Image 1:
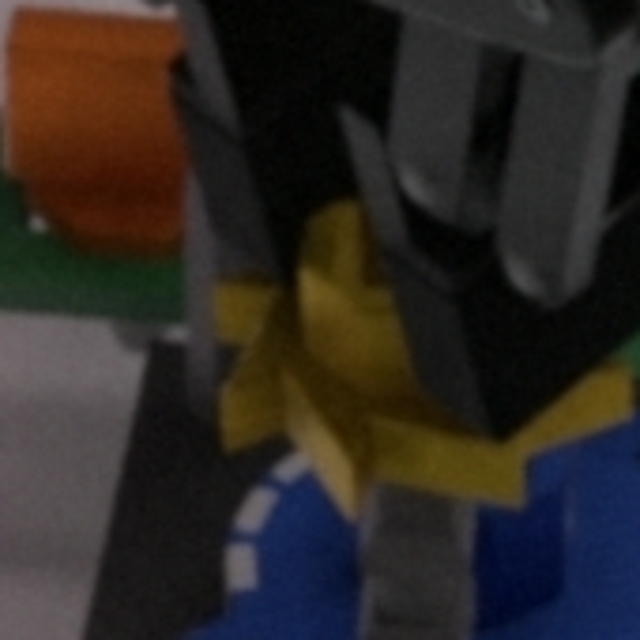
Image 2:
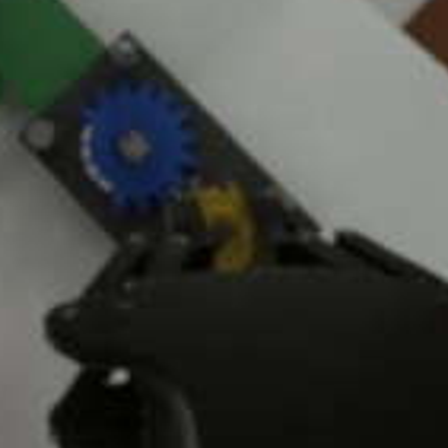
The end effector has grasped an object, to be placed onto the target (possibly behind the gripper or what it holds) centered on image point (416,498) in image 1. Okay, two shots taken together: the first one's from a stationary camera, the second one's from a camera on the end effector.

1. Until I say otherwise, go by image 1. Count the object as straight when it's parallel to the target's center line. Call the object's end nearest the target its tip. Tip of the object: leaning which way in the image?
Right
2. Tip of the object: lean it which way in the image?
Left
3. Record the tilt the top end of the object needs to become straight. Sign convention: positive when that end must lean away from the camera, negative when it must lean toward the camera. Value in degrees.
2.1°
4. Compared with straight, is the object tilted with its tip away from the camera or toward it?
It's tilted with its tip away from the camera.
